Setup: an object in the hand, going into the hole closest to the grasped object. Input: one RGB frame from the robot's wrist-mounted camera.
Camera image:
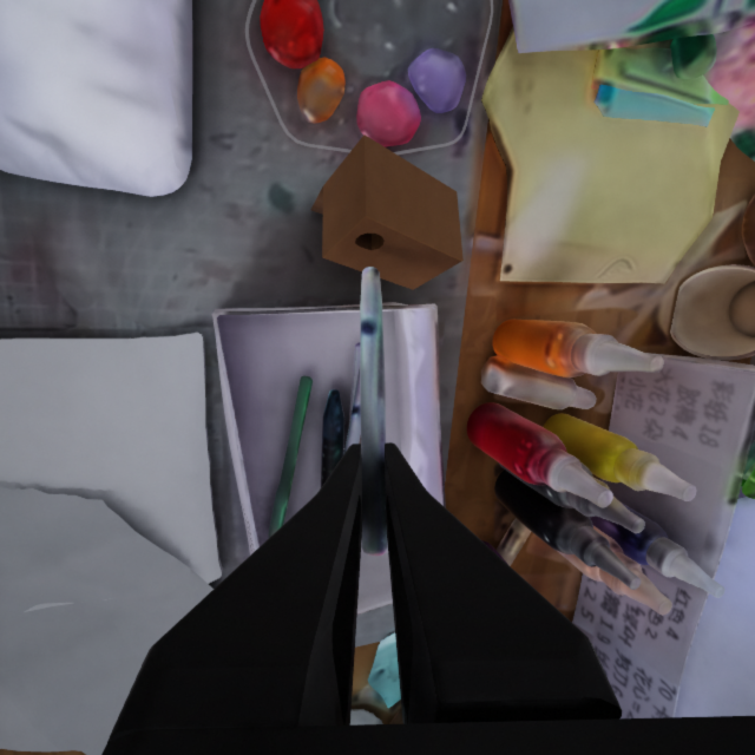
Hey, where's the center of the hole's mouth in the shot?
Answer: (369, 242)
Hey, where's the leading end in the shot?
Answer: (370, 269)
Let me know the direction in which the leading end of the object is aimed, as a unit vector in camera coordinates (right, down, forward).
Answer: [-0.02, -0.95, 0.31]
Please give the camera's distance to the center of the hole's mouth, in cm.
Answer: 15.4 cm
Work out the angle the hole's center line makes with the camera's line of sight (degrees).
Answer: 56°
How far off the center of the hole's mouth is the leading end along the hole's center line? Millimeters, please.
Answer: 12 mm
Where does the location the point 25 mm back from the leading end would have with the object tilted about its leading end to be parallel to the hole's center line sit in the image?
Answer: (372, 331)
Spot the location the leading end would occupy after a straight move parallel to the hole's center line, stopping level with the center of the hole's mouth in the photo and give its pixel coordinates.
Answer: (369, 241)
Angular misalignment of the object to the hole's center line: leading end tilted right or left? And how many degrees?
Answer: 0°
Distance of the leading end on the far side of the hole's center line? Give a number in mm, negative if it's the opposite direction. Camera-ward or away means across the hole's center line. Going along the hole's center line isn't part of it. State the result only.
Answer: 0
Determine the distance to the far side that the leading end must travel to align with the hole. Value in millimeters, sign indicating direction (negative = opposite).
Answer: 0
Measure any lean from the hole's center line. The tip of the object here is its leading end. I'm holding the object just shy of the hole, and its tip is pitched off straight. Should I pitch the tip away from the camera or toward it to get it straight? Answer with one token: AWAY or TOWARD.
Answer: TOWARD
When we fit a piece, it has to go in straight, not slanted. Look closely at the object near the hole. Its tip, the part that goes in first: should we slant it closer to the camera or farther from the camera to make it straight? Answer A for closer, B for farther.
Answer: A
